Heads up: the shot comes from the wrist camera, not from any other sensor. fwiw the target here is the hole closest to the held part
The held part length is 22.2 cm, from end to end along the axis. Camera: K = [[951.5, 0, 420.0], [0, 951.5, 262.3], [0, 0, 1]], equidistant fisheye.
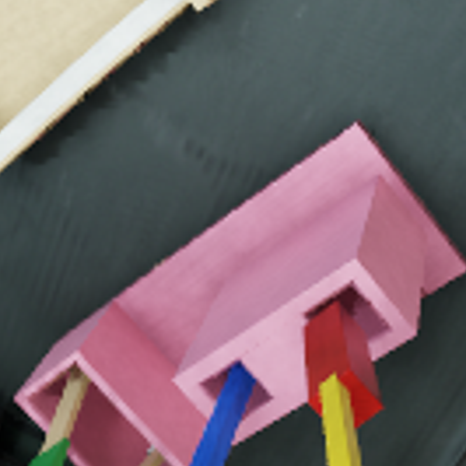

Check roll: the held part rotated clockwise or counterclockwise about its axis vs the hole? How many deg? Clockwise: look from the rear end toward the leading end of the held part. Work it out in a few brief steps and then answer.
Across its leading end, its midline runs from [316, 343] to [351, 316]
Matched to the hole, that would run from [315, 343] to [351, 316]
So it's rolled about 1° counterclockwise
Answer: Counterclockwise, 1 degree

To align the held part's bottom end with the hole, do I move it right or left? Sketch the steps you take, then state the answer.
Leading end at [333, 329], hole at [346, 322]
Gap along the axis ≈ 4.6 mm
Pushed straight in, it lands at [335, 323]
Its miss has a component of 10.2 px left
Scale that way ≈ 2.98 px/mm
Offset = 10.2 / 2.98 = 3.4 mm
Answer: Right

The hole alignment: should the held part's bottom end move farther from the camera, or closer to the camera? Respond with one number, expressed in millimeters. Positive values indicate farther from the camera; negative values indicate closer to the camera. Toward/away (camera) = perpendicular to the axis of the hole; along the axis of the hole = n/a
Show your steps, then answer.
Leading end at [333, 329], hole at [346, 322]
Gap along the axis ≈ 4.6 mm
Pushed straight in, it lands at [335, 323]
Its miss has a component of 3.6 px farther from the camera
Scale that way ≈ 2.61 px/mm
Offset = 3.6 / 2.61 = 1.4 mm
Answer: -1.4

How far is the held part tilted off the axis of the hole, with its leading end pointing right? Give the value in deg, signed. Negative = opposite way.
-8

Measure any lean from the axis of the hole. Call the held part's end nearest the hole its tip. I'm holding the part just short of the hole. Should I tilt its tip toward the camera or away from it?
Toward the camera.

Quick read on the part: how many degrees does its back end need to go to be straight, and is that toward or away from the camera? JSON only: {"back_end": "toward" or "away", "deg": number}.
{"back_end": "away", "deg": 11}
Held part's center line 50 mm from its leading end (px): [343, 390]
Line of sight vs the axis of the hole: 29 degrees
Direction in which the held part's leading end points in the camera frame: [-0.14, -0.28, 0.95]
